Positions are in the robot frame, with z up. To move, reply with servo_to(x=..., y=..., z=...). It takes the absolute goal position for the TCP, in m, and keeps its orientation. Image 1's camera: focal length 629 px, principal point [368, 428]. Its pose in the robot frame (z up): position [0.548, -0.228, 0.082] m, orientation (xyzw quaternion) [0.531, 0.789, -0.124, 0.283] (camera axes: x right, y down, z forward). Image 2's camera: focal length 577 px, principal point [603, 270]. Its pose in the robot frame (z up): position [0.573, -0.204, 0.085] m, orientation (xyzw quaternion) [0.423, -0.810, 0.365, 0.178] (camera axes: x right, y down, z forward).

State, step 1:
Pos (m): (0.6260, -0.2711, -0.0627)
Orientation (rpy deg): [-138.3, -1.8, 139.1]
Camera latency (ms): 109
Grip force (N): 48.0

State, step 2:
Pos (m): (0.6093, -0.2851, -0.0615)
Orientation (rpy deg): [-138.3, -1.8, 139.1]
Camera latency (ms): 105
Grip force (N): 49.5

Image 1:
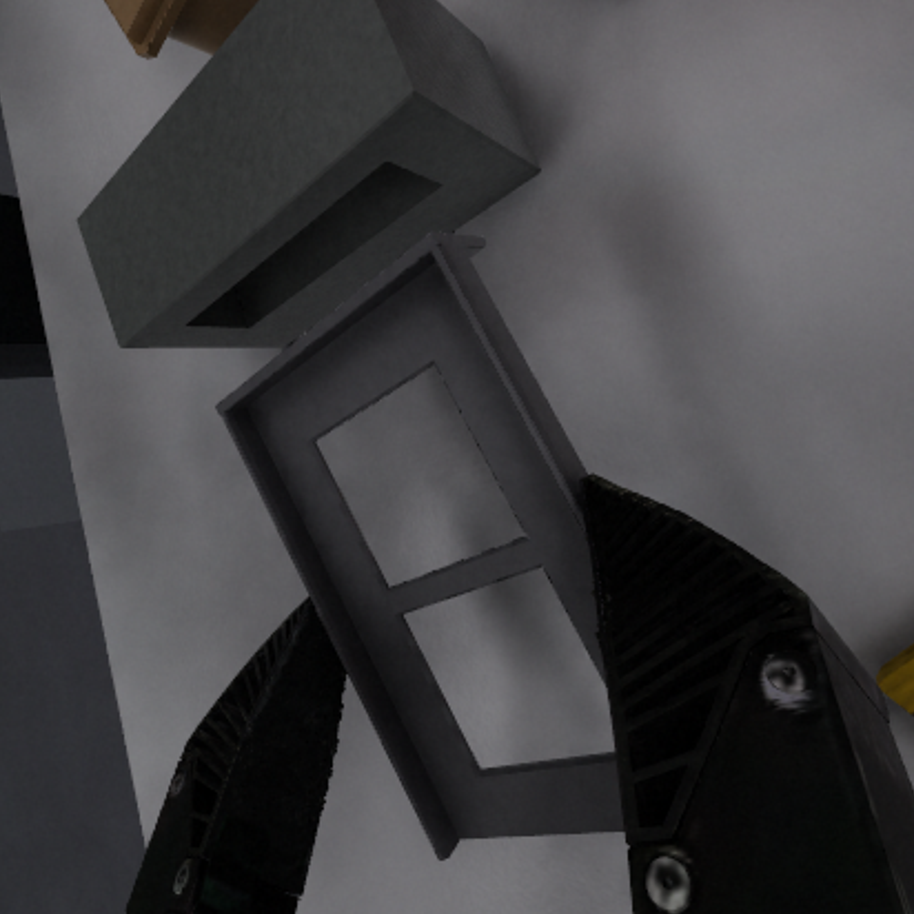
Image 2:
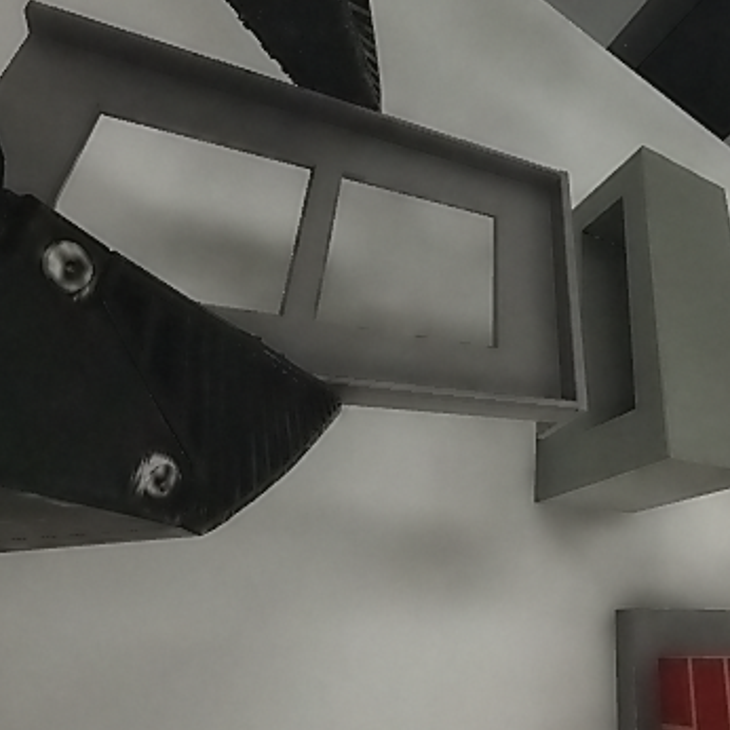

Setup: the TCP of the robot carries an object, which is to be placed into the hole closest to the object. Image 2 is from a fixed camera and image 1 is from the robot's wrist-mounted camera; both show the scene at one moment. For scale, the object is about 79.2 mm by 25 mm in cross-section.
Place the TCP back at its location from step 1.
servo_to(x=0.6260, y=-0.2711, z=-0.0627)
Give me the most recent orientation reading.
[-138.3, -1.8, 139.1]
